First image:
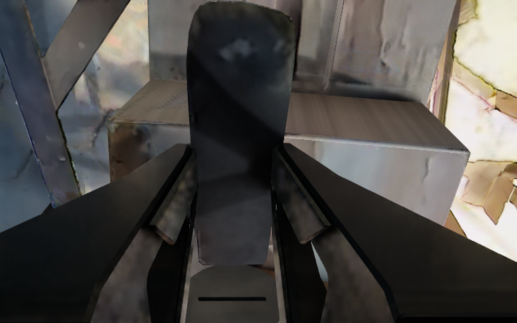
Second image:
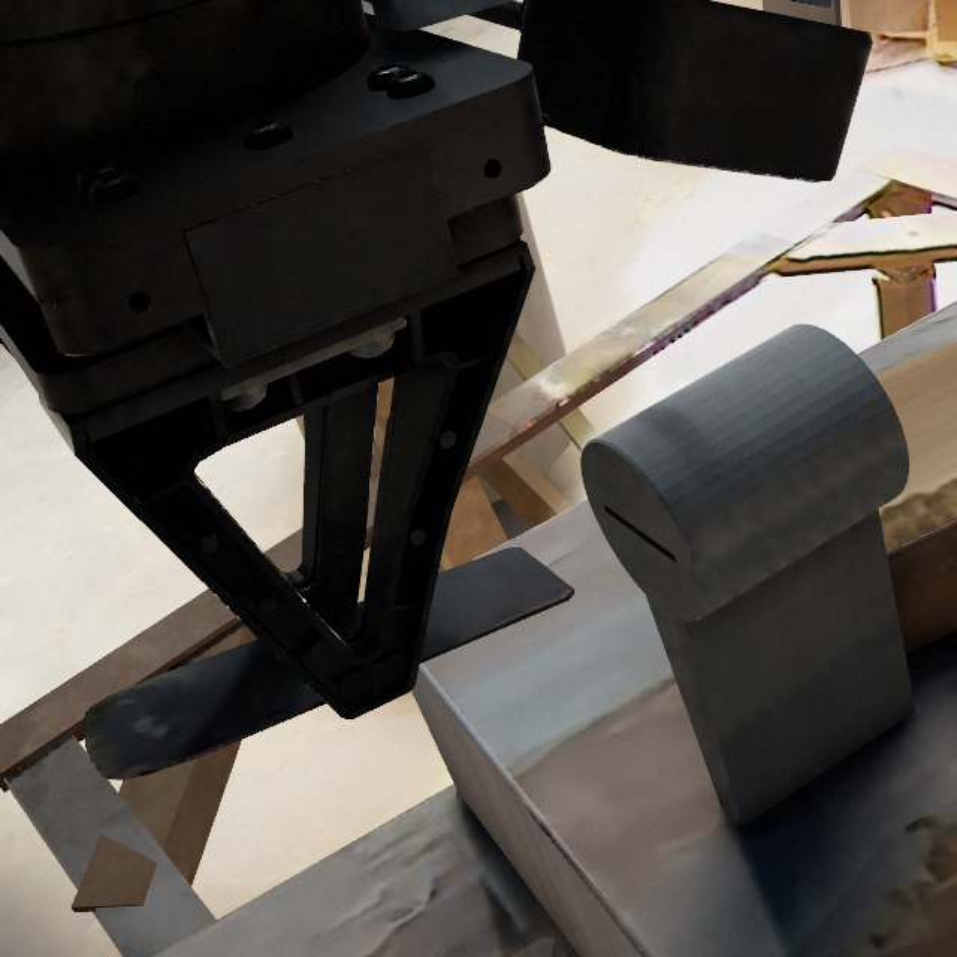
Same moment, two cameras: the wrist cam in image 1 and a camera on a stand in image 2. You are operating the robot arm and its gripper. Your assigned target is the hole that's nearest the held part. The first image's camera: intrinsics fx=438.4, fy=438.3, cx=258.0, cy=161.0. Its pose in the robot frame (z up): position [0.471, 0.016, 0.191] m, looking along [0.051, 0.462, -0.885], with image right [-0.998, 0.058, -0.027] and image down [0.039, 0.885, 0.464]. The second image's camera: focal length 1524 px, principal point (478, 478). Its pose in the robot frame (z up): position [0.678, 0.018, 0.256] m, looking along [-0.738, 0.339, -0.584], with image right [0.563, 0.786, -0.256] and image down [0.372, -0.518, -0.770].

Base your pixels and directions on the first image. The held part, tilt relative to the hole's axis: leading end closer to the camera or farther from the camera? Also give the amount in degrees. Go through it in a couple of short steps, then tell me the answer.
Leading end at (232, 264)
50 mm back along its center line: (237, 140)
If it were straight, that would be at (236, 124)
The difference has a component of 13.7 px closer to the camera
At about 1.52 px/mm, that's 13.7 / 1.52 = 9.0 mm
Its rear end leans asin(9.0 / 50) = 10° that way, so its leading end points farther from the camera
So: Farther, 10°

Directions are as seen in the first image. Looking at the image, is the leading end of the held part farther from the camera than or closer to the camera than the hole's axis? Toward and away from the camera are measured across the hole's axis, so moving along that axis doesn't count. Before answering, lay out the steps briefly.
The first image: leading end at (232, 264), hole at (232, 299)
The second image: leading end at (547, 569), hole at (638, 532)
Let g be the gap along the axis, d the offset away from the first image's camera, and s the offset to the right in the first image
s ≈ -0.2 mm
In the first image it looks 11.0 mm out along the axis: 0.7 g + 0.71 d = 11.0
In the second image it looks -2.7 mm across the axis (down is positive): 0.78 d - 0.63 s = -2.7
Solving: g = 19.4 mm, d = -3.6 mm
So: Closer

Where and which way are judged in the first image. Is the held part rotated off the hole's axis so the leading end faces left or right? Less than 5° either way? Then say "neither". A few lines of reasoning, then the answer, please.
Leading end at (232, 264)
50 mm back along its center line: (237, 140)
If it were straight, that would be at (236, 124)
The difference has a component of 1.2 px right
At about 3.73 px/mm, that's 1.2 / 3.73 = 0.3 mm
Its rear end leans asin(0.3 / 50) = 0° that way
So: neither
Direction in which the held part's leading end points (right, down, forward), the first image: [-0.06, 0.79, 0.62]
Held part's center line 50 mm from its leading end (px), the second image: (291, 670)
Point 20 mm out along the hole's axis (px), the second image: (549, 585)
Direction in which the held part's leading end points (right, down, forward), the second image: [0.88, -0.32, 0.34]
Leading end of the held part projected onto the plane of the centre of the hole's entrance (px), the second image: (634, 517)
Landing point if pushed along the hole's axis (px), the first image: (231, 306)

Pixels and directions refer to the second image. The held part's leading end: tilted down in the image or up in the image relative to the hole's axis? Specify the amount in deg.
Down, 8°

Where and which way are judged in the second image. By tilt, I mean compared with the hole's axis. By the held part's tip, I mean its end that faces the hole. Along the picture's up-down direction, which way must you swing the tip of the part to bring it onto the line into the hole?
Upward
